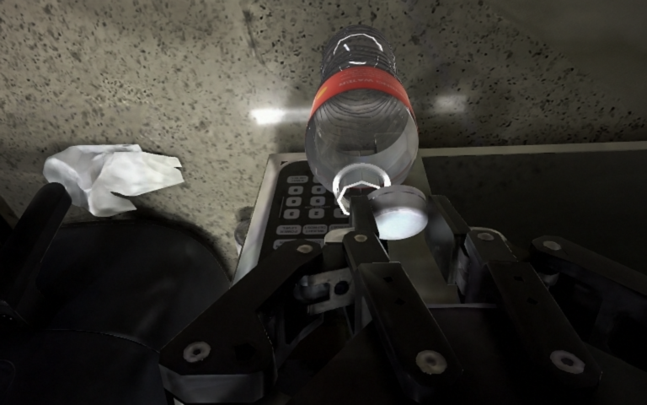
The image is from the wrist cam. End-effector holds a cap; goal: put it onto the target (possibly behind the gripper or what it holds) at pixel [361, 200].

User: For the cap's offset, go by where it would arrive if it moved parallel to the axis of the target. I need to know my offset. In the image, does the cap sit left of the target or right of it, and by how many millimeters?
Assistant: Right of it, 14 mm

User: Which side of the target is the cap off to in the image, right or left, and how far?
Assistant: Right, 14 mm

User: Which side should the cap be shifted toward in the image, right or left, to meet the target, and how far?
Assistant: Left, 14 mm

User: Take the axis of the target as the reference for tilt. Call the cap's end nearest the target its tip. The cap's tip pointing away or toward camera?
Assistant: toward

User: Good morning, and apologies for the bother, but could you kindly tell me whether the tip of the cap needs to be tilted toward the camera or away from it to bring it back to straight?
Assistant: Away

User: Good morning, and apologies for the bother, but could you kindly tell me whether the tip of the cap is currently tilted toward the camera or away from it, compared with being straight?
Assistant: Toward

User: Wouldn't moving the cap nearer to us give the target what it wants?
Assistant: No
